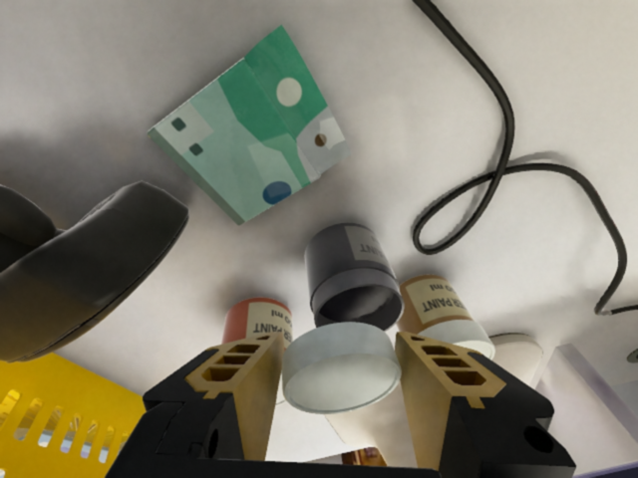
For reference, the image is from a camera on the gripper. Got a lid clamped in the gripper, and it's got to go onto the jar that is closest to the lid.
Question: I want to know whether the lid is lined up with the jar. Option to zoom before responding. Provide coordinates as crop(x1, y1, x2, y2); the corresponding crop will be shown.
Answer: crop(260, 198, 540, 478)
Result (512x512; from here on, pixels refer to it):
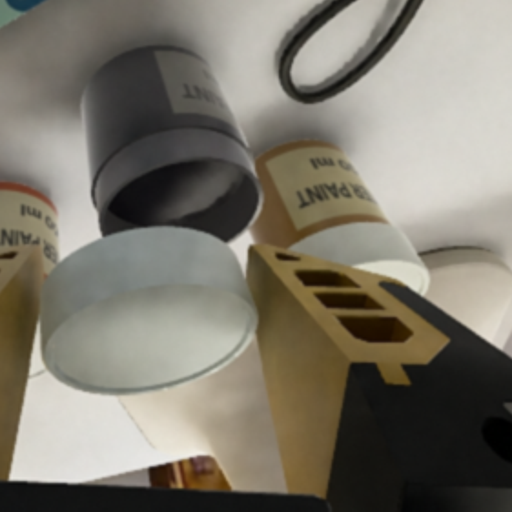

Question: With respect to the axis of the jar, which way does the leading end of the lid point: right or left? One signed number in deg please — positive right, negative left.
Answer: 0

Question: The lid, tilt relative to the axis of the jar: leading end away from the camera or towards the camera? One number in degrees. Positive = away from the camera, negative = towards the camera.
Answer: 2

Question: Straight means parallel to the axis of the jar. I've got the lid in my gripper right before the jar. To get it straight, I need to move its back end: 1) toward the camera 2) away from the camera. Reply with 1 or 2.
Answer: 2

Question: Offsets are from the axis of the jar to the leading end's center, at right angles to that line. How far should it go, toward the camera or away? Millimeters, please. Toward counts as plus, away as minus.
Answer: +3.7 mm

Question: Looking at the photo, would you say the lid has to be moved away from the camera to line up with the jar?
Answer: No
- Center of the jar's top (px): (181, 214)
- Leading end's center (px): (141, 289)
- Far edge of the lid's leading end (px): (155, 337)
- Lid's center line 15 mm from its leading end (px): (151, 345)
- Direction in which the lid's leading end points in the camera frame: [-0.12, -0.59, 0.80]
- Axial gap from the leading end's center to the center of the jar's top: 17.7 mm
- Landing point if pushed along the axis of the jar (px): (131, 233)
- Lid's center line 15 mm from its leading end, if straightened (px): (151, 346)
